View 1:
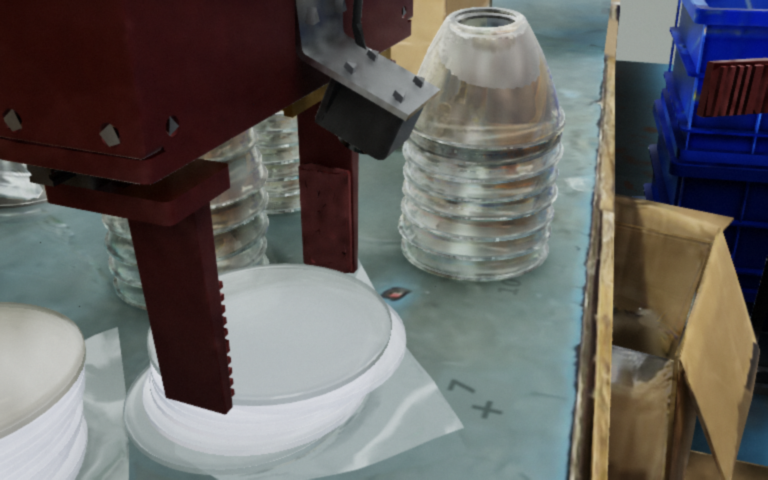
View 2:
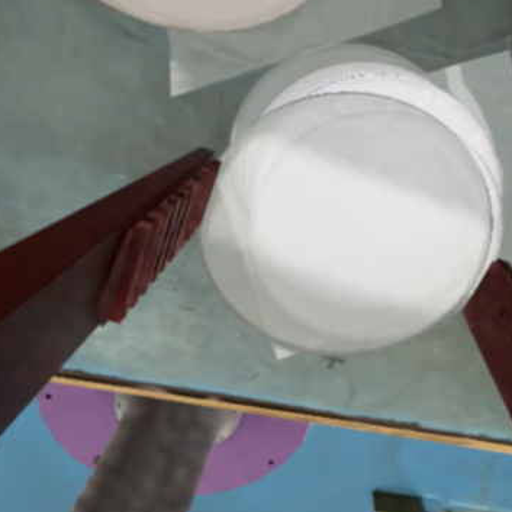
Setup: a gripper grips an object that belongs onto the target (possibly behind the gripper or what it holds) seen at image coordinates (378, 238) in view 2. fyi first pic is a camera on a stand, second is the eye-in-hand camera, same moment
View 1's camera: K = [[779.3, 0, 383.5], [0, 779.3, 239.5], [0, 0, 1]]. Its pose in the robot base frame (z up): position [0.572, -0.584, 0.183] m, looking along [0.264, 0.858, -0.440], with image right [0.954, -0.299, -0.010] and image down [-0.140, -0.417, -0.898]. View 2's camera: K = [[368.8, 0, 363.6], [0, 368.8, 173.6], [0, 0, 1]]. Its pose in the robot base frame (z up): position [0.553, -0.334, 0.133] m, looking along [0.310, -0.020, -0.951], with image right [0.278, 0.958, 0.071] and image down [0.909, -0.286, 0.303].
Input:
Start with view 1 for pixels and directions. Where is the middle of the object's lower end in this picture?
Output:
(271, 328)
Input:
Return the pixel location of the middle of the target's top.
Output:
(292, 335)
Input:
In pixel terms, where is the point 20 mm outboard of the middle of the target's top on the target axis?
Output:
(289, 288)
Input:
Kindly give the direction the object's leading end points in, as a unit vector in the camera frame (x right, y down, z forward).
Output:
[0.00, 0.89, 0.45]
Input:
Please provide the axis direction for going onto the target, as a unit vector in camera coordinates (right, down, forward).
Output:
[0.01, 0.90, 0.44]
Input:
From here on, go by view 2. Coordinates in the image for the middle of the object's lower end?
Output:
(347, 236)
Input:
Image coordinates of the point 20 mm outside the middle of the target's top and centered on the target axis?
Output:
(386, 271)
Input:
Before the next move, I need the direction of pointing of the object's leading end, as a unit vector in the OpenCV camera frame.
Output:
[-0.06, -0.31, 0.95]
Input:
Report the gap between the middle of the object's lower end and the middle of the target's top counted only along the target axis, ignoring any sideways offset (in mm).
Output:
9.9 mm
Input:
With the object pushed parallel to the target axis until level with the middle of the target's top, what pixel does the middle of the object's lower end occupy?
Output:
(347, 222)
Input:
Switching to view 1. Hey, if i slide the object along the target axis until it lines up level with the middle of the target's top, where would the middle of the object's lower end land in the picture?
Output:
(273, 351)
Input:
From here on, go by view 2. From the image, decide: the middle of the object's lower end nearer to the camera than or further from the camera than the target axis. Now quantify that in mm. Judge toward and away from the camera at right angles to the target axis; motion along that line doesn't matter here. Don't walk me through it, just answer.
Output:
nearer, 7.4 mm
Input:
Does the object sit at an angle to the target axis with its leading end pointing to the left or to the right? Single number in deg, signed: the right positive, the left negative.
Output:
0.9
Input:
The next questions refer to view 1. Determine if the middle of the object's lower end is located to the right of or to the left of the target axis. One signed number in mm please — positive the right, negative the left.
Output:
-7.4
